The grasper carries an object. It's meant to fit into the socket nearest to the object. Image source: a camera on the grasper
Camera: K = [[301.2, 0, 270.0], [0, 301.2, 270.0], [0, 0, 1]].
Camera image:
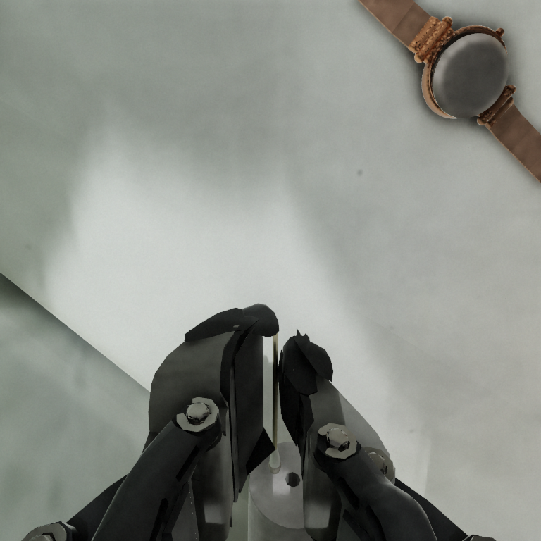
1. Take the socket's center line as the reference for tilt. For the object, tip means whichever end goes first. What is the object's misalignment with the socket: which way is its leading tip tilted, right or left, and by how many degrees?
Right, 3 degrees
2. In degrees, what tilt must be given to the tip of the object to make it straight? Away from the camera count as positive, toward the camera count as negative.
+5°
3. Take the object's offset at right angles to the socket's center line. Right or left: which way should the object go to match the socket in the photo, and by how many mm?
Right, 8 mm
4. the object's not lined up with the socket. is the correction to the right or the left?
to the right
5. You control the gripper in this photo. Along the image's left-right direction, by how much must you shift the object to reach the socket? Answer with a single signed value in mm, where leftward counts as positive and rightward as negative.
-8 mm
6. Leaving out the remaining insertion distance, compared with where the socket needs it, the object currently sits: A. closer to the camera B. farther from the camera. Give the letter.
A
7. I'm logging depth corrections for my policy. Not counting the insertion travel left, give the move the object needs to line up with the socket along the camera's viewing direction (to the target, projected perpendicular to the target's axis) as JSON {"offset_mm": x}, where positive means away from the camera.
{"offset_mm": 1}
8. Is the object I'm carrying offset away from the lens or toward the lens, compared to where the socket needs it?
It's offset toward the lens.
